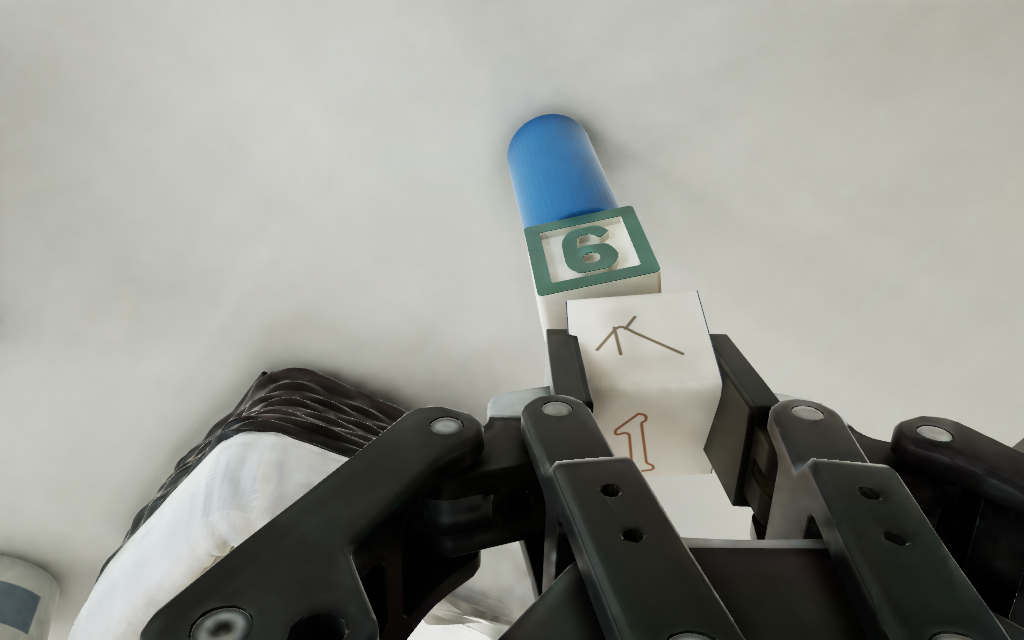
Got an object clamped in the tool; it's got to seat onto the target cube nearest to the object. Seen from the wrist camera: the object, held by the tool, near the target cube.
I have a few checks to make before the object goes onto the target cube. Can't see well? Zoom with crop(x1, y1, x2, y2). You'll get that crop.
crop(430, 210, 720, 500)
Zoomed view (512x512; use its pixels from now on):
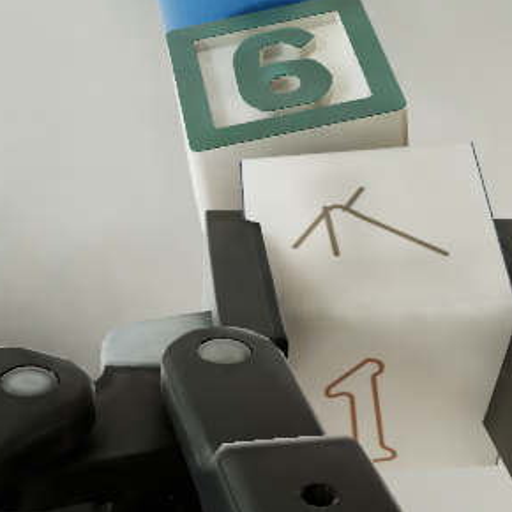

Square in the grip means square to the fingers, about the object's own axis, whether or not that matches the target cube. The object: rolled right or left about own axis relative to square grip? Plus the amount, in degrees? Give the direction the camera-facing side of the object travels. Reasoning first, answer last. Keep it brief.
Across its leading end, its midline runs from (244,239) to (464,222)
Square in the fingers, that would run from (244,229) to (462,233)
So it's rolled about 7° left
Final answer: Left, 7 degrees

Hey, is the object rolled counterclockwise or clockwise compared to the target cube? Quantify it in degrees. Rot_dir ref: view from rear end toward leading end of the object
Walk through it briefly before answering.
Across its leading end, its midline runs from (244,239) to (464,222)
Matched to the target cube, that would run from (244,244) to (464,217)
So it's rolled about 4° clockwise
Final answer: Clockwise, 4 degrees

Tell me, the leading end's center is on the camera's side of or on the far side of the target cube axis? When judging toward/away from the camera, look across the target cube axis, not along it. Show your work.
Leading end at (353,231), target cube at (309,213)
Gap along the axis ≈ 3.6 mm
Pushed straight on, it lands at (347,214)
Its miss has a component of 12.4 px away from the camera
Scale that way ≈ 5.15 px/mm
Offset = 12.4 / 5.15 = 2.4 mm
Final answer: Far side

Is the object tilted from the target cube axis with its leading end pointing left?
No

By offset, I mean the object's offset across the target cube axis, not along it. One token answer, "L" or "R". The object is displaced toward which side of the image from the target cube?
R

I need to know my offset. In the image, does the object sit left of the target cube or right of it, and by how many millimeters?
Right of it, 5.0 mm
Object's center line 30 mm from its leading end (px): (385,398)
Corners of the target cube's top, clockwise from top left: (189,153), (410,107), (416,268), (219,308)
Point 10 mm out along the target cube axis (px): (325,262)
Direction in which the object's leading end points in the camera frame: [0.00, -0.65, 0.76]
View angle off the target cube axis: 44 degrees
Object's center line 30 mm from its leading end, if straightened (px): (412,396)
